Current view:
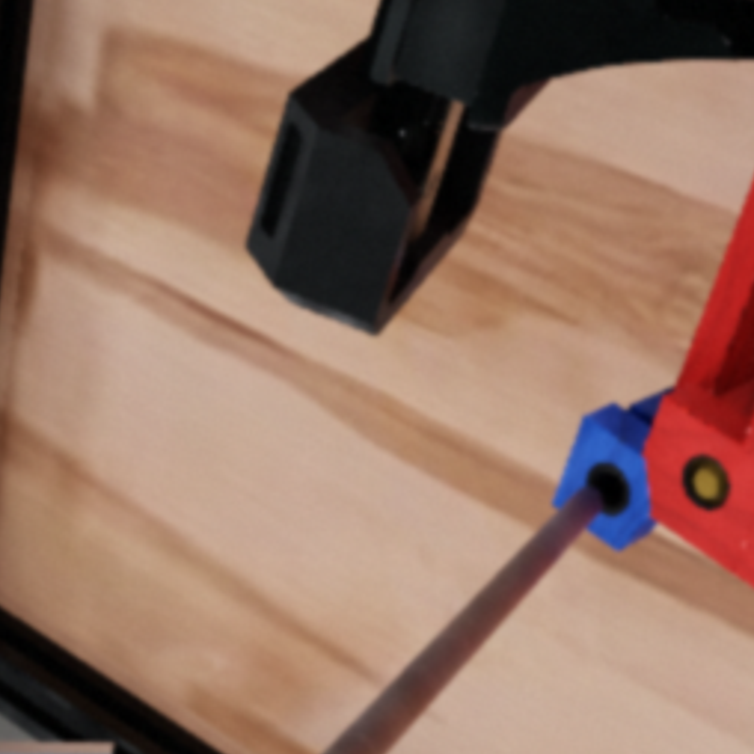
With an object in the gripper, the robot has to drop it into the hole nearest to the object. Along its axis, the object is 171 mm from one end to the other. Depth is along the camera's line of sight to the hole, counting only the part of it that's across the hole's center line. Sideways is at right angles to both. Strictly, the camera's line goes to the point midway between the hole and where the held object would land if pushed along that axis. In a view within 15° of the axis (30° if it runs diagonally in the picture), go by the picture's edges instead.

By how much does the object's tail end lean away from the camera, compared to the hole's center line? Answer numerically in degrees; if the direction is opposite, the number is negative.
-20
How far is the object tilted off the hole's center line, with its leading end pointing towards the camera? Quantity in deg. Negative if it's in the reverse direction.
-20
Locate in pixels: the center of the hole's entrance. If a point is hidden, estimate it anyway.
(607, 489)
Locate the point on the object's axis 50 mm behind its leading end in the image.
(486, 612)
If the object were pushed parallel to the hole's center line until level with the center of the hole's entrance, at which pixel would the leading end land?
(608, 488)
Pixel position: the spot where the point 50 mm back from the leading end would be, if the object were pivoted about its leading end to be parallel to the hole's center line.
(350, 618)
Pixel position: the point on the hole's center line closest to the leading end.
(593, 496)
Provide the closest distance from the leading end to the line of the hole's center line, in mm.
0.2 mm
